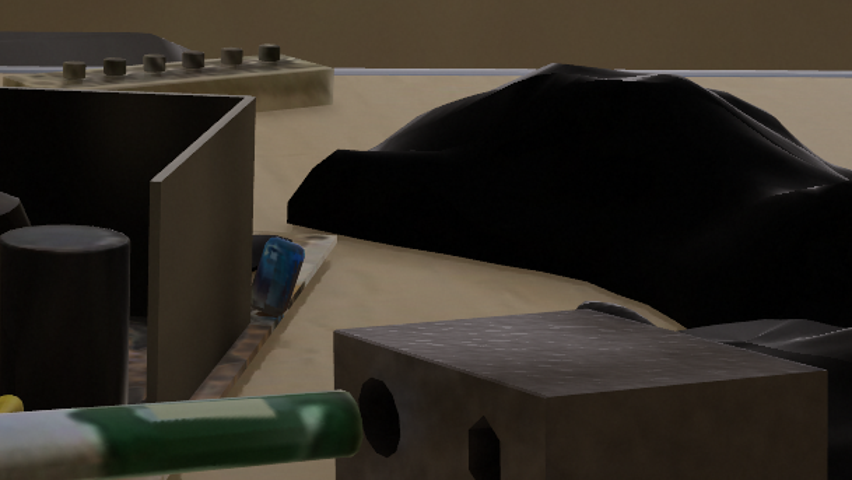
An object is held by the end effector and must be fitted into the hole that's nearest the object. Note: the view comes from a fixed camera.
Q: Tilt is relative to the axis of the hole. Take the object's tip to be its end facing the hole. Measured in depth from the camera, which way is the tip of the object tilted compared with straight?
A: Away from the camera
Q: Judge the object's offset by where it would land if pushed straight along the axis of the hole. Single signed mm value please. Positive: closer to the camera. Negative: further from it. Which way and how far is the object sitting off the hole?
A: 2.2
